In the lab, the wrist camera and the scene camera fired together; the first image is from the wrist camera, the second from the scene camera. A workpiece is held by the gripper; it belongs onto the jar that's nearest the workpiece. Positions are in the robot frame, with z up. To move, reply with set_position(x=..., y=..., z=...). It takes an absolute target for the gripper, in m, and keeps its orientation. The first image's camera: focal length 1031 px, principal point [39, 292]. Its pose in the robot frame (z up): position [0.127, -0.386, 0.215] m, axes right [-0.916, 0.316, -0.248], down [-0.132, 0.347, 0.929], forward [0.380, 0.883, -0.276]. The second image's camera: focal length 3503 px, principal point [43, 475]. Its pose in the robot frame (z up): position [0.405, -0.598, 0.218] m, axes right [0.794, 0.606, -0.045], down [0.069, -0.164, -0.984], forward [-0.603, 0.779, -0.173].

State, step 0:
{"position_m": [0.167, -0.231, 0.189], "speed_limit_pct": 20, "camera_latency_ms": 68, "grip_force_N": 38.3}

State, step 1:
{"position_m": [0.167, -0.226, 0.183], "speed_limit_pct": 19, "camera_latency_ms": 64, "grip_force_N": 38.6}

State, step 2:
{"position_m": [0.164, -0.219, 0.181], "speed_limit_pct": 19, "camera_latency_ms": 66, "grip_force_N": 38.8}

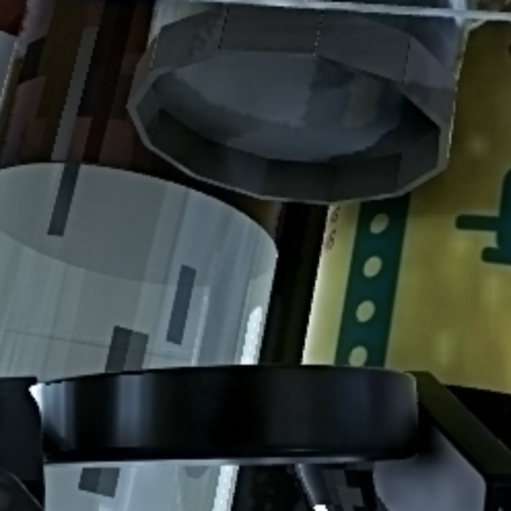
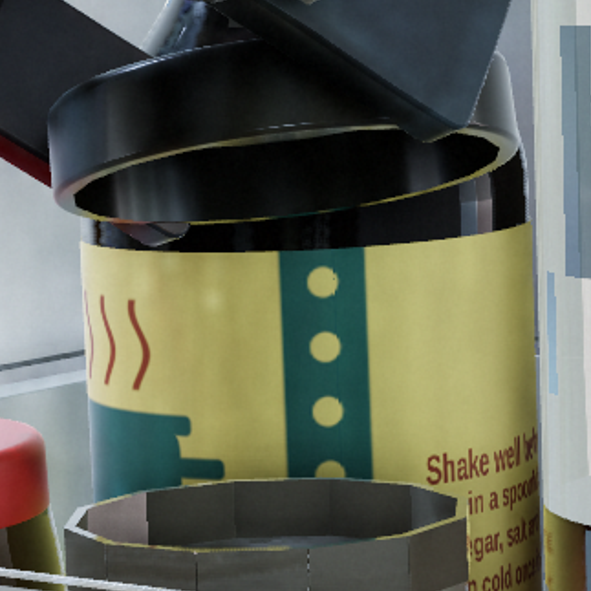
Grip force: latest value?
38.8 N
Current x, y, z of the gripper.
[0.164, -0.219, 0.181]
